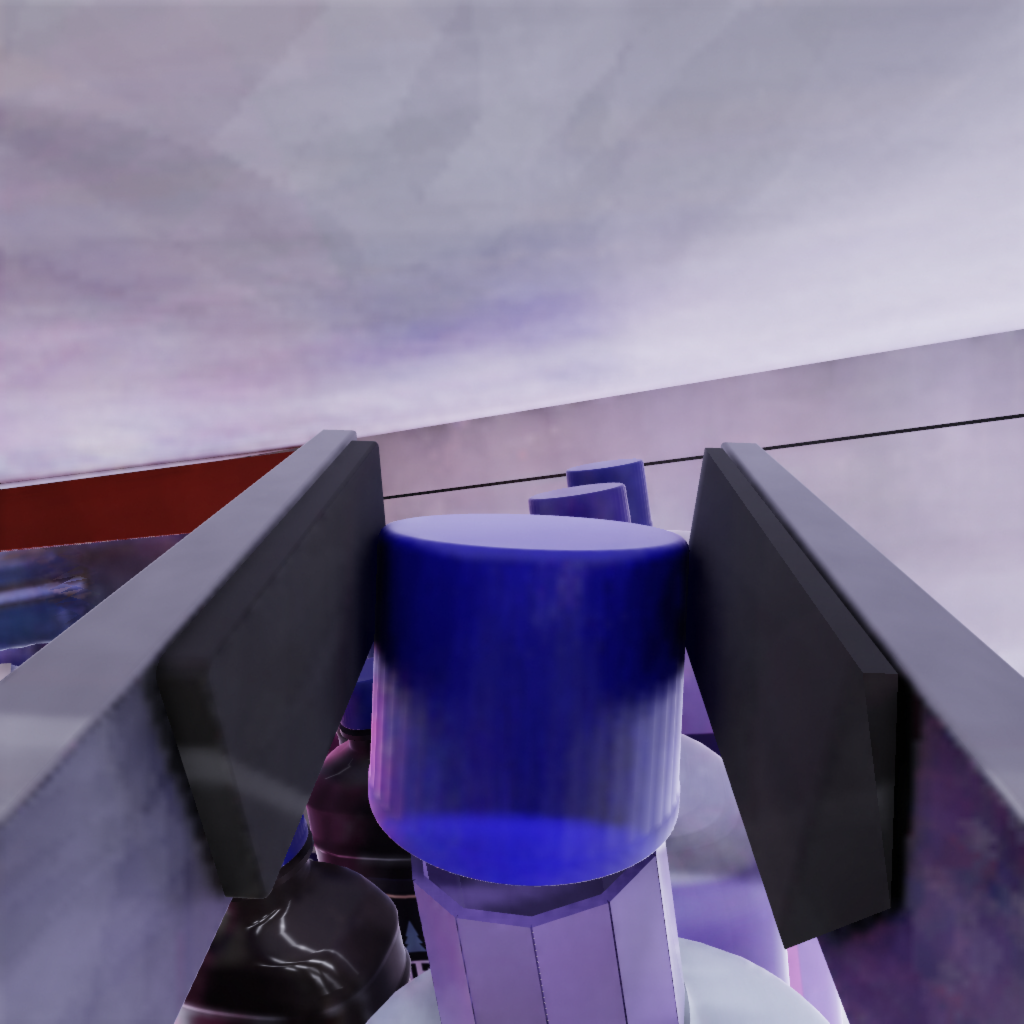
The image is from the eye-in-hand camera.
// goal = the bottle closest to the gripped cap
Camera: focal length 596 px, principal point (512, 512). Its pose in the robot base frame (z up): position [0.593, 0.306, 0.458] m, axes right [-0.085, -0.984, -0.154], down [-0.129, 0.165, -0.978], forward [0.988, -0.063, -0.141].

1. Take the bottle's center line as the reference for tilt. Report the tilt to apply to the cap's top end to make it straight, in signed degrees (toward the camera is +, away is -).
+2°
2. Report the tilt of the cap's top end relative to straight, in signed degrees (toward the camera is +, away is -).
-2°
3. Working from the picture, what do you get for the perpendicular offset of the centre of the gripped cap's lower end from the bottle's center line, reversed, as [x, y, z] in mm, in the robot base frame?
[0.1, -0.3, 0.0]
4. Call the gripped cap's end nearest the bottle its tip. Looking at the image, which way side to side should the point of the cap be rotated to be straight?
Right
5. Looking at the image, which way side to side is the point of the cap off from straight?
Left
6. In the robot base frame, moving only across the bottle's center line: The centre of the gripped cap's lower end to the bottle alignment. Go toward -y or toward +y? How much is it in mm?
0 mm
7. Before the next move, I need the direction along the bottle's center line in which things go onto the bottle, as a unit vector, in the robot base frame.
[0.00, 0.00, -1.00]
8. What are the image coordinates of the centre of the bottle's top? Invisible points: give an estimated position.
(532, 821)
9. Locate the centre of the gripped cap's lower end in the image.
(522, 779)
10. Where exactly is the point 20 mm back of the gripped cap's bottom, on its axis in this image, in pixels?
(528, 629)
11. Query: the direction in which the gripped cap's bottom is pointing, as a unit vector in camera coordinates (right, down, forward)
[-0.04, 1.00, 0.09]
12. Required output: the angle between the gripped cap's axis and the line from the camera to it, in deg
61 degrees
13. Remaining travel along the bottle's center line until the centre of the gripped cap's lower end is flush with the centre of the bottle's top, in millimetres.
6 mm
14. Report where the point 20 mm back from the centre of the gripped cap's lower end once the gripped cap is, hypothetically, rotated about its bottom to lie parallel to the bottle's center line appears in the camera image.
(498, 633)
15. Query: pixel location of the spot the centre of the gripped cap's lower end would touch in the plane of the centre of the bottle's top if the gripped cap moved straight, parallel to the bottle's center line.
(529, 822)
